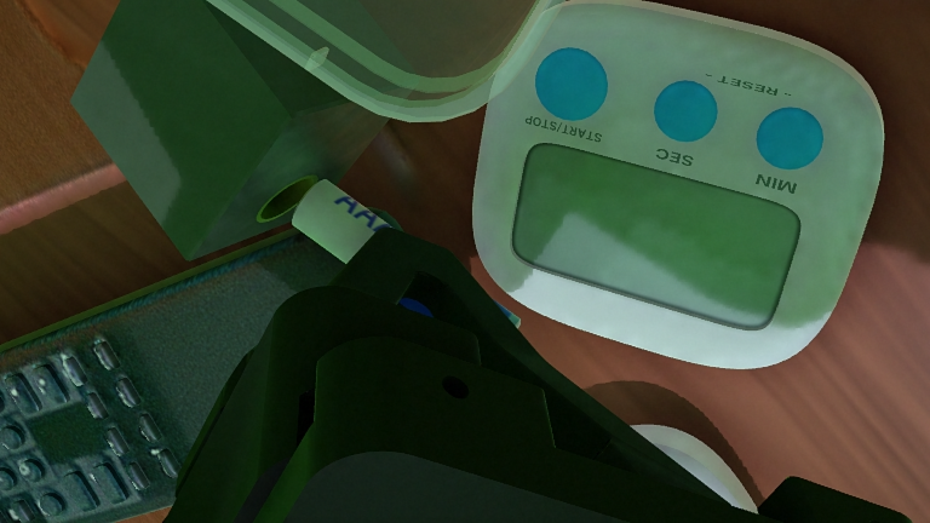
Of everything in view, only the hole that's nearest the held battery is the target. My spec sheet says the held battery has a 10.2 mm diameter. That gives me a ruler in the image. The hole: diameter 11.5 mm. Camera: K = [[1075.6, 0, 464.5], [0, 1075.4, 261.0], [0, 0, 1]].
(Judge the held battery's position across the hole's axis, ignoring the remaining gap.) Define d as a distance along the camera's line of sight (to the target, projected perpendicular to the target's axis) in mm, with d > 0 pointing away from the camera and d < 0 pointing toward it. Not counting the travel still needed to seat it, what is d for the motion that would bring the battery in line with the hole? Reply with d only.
-1.7

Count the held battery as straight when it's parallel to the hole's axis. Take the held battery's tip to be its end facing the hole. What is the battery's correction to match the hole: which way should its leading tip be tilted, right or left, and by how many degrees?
Right, 16.4 degrees

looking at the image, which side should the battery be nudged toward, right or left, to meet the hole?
left

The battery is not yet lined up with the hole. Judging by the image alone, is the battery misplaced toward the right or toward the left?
Toward the right

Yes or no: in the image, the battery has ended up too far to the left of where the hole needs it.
No
